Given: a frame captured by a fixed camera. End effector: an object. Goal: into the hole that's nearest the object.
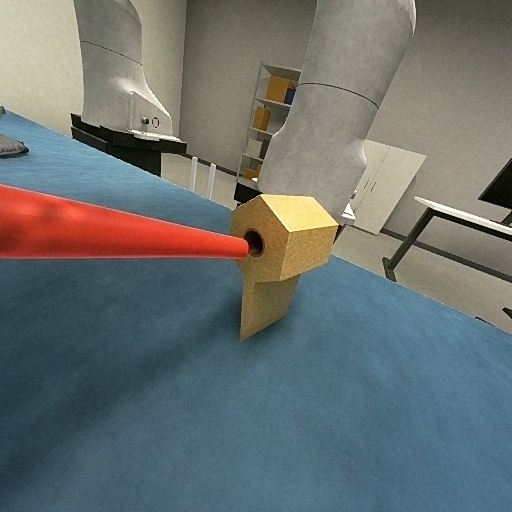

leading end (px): (241, 248)
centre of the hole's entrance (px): (253, 242)
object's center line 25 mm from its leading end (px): (185, 241)
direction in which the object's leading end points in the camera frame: [0.62, 0.06, 0.78]
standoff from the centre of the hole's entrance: 6 mm
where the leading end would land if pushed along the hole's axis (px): (252, 246)
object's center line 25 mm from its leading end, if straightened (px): (179, 260)

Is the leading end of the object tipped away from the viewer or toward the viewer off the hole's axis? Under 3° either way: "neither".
away

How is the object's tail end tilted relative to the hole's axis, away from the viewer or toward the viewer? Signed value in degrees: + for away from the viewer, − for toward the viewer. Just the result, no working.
-10
